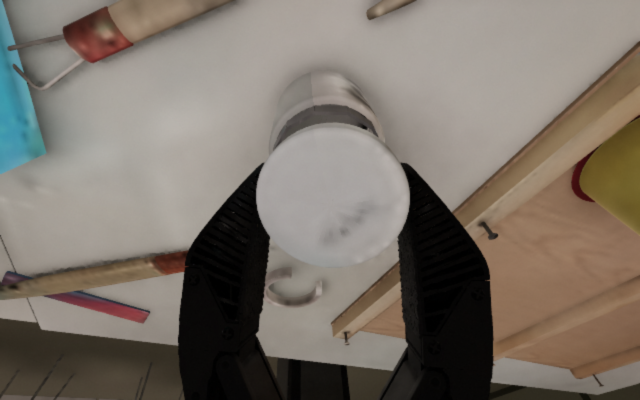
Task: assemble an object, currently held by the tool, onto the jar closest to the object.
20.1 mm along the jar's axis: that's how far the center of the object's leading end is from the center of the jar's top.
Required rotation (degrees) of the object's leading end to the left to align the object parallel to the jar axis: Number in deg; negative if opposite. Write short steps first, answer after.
Leading end at [332, 195]
10 mm back along its center line: [330, 205]
If it were straight, that would be at [334, 211]
The difference has a component of 2.5 px to the left
At about 2.59 px/mm, that's 2.5 / 2.59 = 1.0 mm
Its rear end leans asin(1.0 / 10) = 6° that way, so its leading end points to the right
Final answer: +6
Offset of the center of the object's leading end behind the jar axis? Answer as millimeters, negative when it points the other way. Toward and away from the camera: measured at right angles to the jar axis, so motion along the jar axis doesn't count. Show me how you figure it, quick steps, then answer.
Leading end at [332, 195], jar at [328, 165]
Gap along the axis ≈ 20.1 mm
Pushed straight on, it lands at [328, 169]
Its miss has a component of 3.9 px away from the viewer
Scale that way ≈ 1.77 px/mm
Offset = 3.9 / 1.77 = 2.2 mm
Final answer: +2.2
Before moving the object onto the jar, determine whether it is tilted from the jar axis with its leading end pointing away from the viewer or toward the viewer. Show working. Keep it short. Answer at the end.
Leading end at [332, 195]
10 mm back along its center line: [330, 205]
If it were straight, that would be at [334, 211]
The difference has a component of 5.5 px toward the viewer
At about 1.92 px/mm, that's 5.5 / 1.92 = 2.9 mm
Its rear end leans asin(2.9 / 10) = 17° that way, so its leading end points away from the viewer
Final answer: away
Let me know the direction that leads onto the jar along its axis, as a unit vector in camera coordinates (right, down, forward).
[-0.05, -0.64, 0.77]
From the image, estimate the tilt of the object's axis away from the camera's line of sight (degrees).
23
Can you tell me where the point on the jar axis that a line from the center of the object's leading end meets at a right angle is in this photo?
[332, 191]
